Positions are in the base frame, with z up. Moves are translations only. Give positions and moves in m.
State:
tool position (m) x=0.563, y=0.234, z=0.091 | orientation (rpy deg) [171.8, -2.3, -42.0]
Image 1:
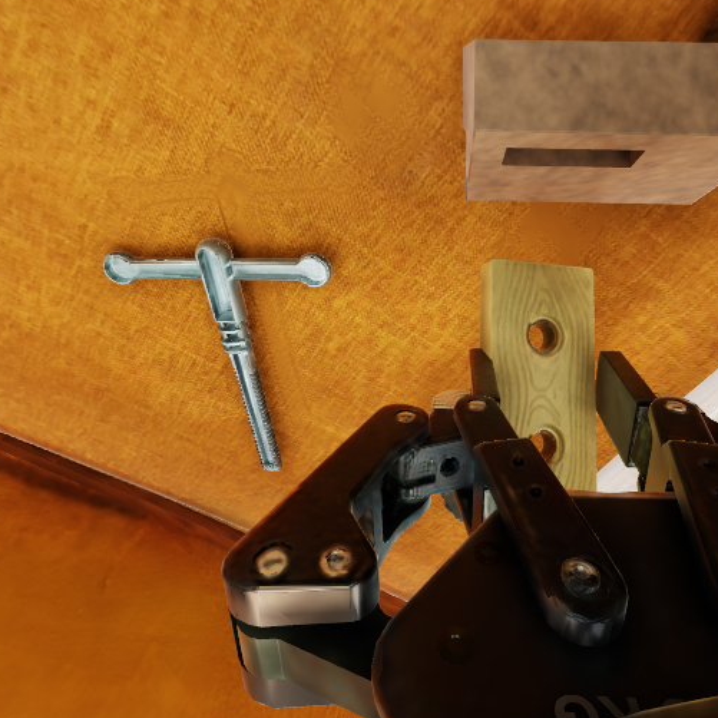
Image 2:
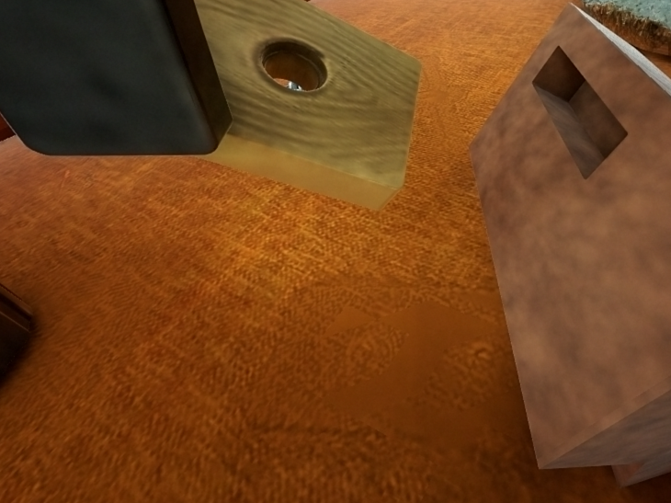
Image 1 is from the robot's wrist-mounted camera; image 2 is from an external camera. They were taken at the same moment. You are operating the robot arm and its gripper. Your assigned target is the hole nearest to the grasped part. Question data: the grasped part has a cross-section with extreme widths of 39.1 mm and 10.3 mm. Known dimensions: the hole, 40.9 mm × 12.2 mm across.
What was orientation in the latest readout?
[171.8, -2.3, -42.0]
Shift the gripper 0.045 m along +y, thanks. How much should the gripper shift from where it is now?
x=0.000, y=0.045, z=0.000
